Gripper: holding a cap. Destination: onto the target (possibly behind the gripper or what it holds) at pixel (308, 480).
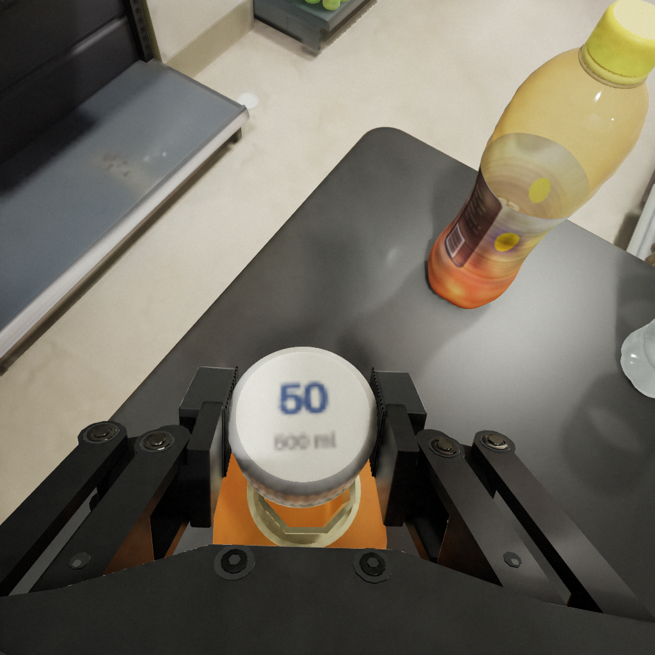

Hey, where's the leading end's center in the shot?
(301, 438)

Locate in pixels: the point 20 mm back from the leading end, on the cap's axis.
(303, 413)

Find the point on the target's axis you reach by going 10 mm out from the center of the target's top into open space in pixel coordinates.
(310, 476)

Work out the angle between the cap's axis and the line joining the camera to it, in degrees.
14 degrees

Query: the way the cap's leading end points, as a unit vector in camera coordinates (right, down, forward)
[-0.07, 0.46, 0.88]

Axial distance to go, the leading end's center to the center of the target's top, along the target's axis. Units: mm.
Unclear when looking along the axis: about 2 to 16 mm. A side view would help.

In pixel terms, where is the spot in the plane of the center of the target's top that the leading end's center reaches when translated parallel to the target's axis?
(300, 445)

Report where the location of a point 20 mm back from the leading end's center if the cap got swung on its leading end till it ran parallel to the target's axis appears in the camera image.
(305, 418)

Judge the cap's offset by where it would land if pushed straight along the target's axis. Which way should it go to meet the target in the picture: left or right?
Right

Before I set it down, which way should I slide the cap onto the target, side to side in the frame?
Right

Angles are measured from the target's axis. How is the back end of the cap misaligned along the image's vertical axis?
Tilted up

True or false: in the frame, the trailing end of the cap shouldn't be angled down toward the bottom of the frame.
False

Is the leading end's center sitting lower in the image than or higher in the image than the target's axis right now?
higher
